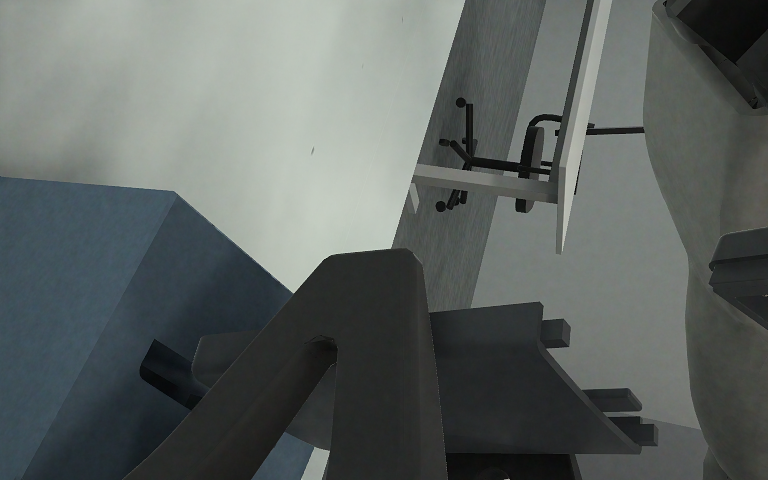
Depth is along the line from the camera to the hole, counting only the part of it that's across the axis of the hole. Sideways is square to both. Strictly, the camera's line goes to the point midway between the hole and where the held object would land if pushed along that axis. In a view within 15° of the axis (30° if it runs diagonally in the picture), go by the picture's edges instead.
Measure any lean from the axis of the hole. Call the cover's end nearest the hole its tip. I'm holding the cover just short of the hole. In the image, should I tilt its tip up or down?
Up
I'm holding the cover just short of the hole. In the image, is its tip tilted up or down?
Down
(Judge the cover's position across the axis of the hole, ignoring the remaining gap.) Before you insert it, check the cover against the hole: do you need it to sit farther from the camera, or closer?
Farther
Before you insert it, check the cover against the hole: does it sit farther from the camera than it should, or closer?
Closer
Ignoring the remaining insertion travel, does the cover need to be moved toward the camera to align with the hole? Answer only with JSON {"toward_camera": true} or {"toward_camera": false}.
{"toward_camera": false}
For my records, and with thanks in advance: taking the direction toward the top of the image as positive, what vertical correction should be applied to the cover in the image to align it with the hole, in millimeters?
-2.1 mm
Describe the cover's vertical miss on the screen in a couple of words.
Too far up
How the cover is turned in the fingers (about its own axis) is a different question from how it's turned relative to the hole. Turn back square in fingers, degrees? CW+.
+2°
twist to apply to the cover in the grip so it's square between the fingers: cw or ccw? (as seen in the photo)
cw
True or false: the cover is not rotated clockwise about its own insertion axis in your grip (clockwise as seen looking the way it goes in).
True
